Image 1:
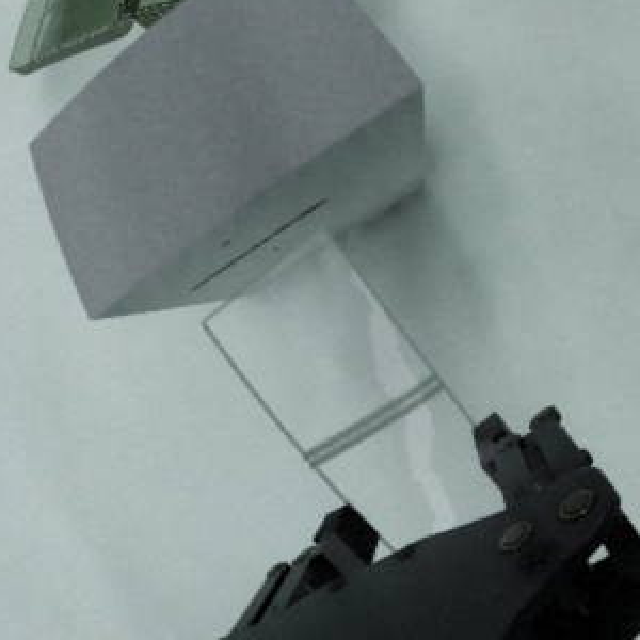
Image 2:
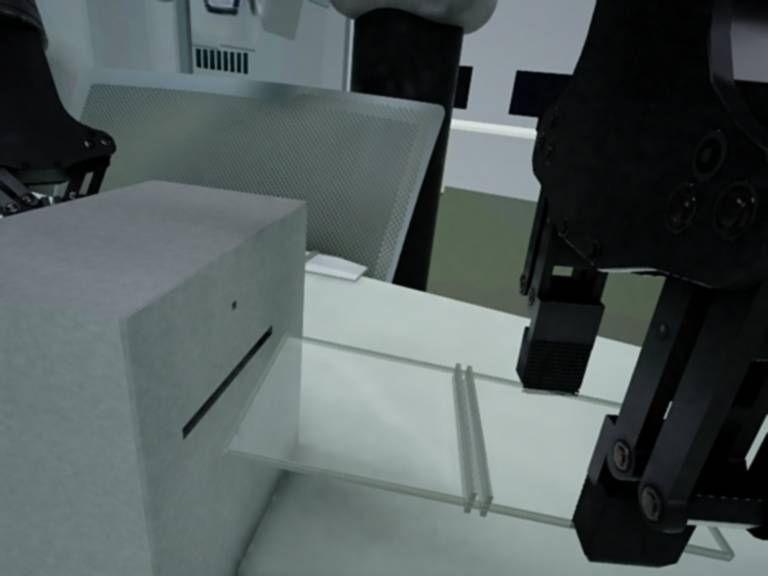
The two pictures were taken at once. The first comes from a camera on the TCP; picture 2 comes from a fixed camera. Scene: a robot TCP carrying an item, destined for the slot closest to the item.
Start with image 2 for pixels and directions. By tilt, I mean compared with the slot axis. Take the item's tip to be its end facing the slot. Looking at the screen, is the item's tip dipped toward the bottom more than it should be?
No
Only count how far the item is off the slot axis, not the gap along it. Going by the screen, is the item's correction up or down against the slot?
The correction is up on the screen.
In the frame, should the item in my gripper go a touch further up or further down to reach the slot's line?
up
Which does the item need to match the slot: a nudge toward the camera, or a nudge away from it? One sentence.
It needs a nudge away from the camera.
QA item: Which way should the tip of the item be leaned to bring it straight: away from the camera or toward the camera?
The tip should be leaned 7° away from the camera.
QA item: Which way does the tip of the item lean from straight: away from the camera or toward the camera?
The tip leans 7° toward the camera.
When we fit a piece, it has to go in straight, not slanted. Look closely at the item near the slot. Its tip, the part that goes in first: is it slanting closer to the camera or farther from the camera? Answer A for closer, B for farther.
A
